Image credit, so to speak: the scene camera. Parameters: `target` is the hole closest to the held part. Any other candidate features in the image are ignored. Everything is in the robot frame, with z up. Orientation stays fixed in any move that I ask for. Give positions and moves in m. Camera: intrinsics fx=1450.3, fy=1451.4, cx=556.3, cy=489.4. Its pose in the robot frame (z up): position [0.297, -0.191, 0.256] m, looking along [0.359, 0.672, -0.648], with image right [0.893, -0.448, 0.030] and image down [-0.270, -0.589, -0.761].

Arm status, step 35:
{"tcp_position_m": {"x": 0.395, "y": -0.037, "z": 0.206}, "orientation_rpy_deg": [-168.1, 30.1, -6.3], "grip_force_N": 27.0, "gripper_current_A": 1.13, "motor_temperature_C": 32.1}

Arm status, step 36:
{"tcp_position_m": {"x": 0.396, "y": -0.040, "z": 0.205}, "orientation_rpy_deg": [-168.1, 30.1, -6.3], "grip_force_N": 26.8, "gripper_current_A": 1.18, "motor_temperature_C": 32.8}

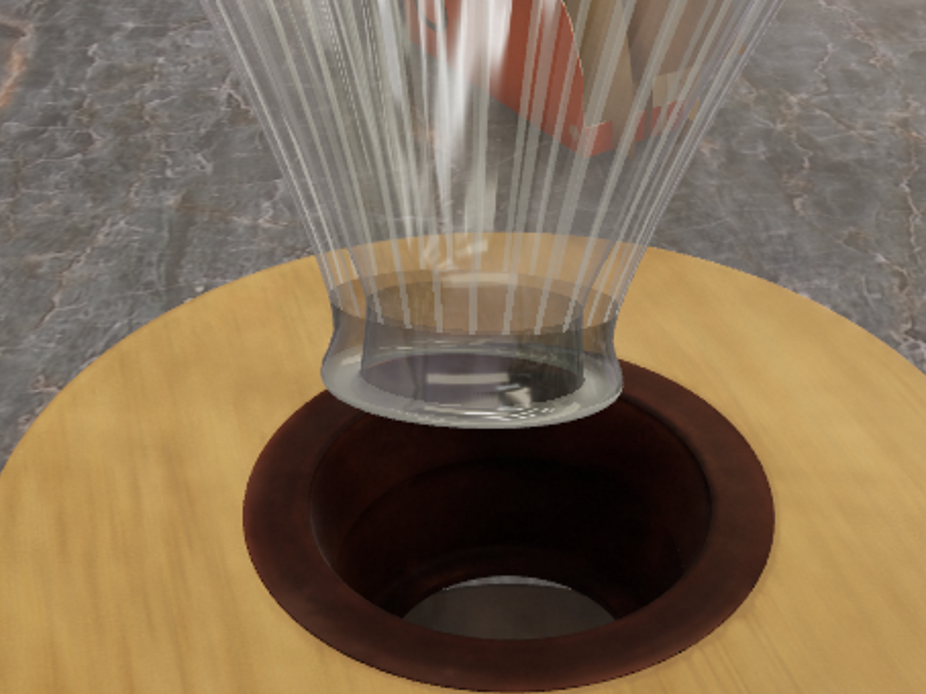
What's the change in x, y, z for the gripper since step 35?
{"x": 0.001, "y": -0.003, "z": -0.001}
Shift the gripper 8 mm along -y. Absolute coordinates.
{"x": 0.396, "y": -0.048, "z": 0.205}
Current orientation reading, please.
[-168.1, 30.1, -6.3]
